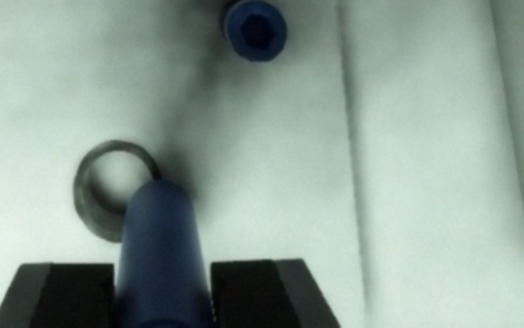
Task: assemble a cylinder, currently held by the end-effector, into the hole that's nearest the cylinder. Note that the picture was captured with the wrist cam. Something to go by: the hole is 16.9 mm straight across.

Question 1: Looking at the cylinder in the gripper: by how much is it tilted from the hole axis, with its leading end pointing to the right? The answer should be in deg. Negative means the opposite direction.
-1

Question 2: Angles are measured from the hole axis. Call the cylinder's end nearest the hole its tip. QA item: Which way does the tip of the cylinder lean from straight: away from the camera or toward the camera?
The tip leans 2° away from the camera.

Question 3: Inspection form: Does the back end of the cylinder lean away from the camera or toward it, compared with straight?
The back end leans 2° toward the camera.

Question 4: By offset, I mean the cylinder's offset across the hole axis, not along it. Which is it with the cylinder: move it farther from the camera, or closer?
Move it closer to the camera, 3.4 mm.
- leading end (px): (160, 217)
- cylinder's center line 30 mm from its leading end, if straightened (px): (156, 310)
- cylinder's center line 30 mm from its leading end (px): (161, 302)
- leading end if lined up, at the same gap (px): (117, 192)
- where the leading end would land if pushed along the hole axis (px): (160, 214)
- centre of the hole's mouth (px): (118, 190)
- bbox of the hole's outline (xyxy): [82, 150, 154, 231]

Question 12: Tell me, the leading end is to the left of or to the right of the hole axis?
right

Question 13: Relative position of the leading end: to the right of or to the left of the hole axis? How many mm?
right, 10.6 mm
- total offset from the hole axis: 11.1 mm
